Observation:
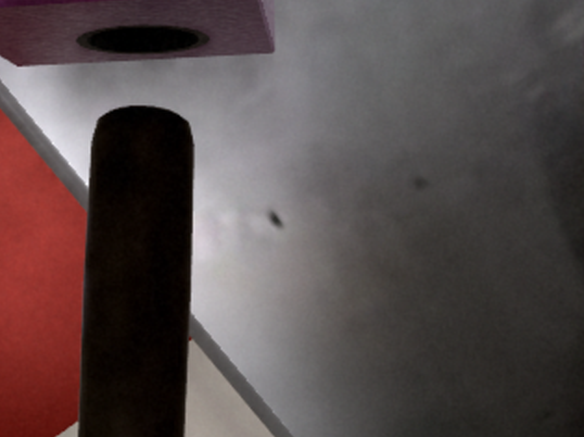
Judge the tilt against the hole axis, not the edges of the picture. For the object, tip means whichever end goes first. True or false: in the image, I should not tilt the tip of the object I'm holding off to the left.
False

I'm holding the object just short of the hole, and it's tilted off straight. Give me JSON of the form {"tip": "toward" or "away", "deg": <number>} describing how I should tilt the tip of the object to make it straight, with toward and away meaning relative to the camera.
{"tip": "toward", "deg": 11.1}

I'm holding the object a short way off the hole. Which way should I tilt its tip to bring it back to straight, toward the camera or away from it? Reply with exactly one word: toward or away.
toward

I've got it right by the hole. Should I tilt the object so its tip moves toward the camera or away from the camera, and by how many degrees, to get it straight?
Tip toward the camera, 11.1°

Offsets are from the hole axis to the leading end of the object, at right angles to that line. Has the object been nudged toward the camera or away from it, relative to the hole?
Away from it
